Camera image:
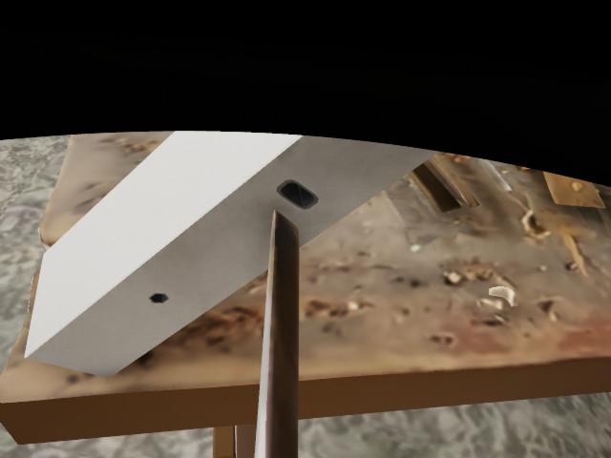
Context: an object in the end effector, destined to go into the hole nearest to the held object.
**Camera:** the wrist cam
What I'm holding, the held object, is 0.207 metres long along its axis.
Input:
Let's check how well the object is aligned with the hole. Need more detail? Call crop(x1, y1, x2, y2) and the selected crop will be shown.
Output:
crop(180, 160, 370, 350)
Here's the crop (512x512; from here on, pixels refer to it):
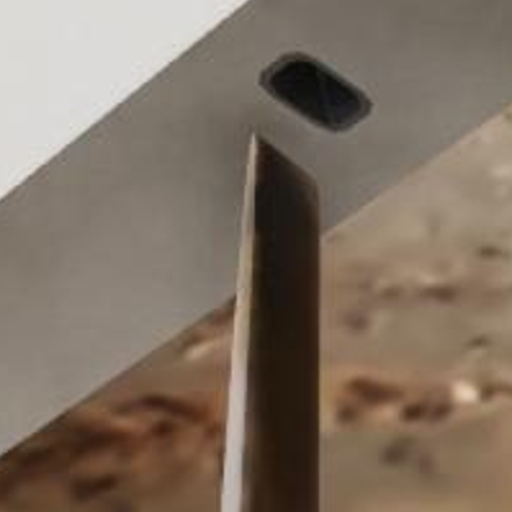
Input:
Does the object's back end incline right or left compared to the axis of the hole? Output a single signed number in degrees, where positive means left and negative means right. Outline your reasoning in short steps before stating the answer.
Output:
Leading end at [285, 159]
30 mm back along its center line: [273, 439]
If it were straight, that would be at [344, 437]
The difference has a component of 68.8 px left
At about 12.62 px/mm, that's 68.8 / 12.62 = 5.5 mm
Its back end leans asin(5.5 / 30) = 11° that way, so its leading end points right
Final answer: 11
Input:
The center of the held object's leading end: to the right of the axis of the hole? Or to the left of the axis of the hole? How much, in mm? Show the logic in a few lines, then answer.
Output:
Leading end at [285, 159], hole at [316, 93]
Gap along the axis ≈ 8.0 mm
Pushed straight in, it lands at [272, 98]
Its miss has a component of 43.7 px left
Scale that way ≈ 10.28 px/mm
Offset = 43.7 / 10.28 = 4.3 mm
Final answer: Left, 4.3 mm
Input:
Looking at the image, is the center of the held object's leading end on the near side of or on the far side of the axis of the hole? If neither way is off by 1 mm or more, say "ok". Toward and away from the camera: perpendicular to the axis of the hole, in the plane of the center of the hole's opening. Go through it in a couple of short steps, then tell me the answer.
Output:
Leading end at [285, 159], hole at [316, 93]
Gap along the axis ≈ 8.0 mm
Pushed straight in, it lands at [272, 98]
Its miss has a component of 4.6 px to the near side
Scale that way ≈ 7.1 px/mm
Offset = 4.6 / 7.1 = 0.6 mm
Final answer: ok
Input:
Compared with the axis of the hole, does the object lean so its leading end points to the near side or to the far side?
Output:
Far side
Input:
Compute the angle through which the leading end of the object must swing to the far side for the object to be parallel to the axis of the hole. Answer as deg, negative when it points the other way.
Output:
-2
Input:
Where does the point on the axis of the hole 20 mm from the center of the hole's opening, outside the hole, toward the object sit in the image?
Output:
[355, 253]
